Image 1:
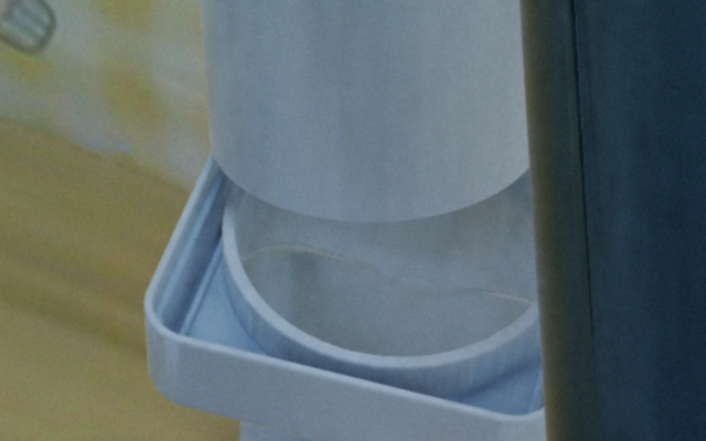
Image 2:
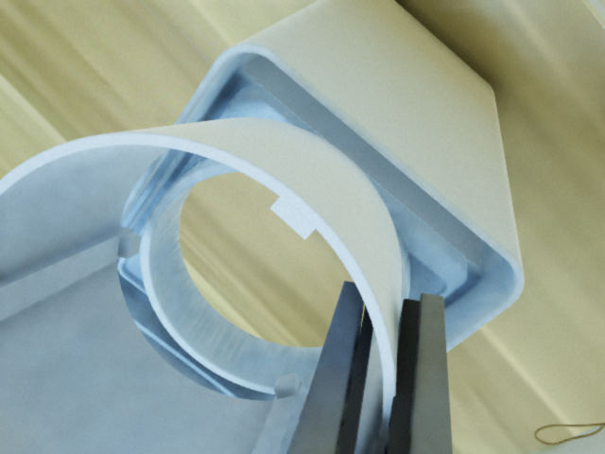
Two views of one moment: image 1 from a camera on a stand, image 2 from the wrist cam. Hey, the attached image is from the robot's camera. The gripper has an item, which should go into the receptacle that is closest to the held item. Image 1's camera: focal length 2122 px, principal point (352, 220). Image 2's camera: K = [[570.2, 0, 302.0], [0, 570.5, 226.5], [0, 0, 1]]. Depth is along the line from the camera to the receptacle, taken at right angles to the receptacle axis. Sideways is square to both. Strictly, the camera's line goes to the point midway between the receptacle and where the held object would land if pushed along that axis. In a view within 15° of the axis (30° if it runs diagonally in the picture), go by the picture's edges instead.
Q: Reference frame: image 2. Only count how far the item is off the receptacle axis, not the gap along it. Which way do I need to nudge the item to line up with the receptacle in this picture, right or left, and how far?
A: Right, 8 mm
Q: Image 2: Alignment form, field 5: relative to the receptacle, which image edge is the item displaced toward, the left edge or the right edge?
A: Left edge
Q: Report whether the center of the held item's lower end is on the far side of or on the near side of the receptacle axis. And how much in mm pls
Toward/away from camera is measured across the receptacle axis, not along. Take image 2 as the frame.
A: near side, 12 mm
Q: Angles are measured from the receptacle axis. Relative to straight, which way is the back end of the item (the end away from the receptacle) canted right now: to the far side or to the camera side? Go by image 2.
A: Camera side
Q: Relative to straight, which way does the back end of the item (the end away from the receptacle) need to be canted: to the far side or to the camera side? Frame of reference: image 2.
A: Far side
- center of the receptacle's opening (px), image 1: (403, 202)
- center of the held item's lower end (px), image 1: (376, 128)
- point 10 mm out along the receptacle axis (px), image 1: (404, 175)
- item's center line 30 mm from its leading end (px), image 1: (373, 22)
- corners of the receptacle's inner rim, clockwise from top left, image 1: (280, 14), (643, 92), (549, 425), (137, 324)
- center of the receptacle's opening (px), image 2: (271, 288)
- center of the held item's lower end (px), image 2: (249, 270)
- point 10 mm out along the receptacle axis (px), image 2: (261, 307)
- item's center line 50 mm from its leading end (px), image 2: (178, 347)
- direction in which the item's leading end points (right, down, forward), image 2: [0.18, -0.22, 0.96]
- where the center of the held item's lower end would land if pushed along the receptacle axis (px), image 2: (263, 246)
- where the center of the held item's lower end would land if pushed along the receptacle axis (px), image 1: (374, 164)
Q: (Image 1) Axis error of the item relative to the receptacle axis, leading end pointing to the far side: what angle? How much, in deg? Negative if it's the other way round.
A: -15
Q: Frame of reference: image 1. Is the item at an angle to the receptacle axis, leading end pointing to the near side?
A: yes
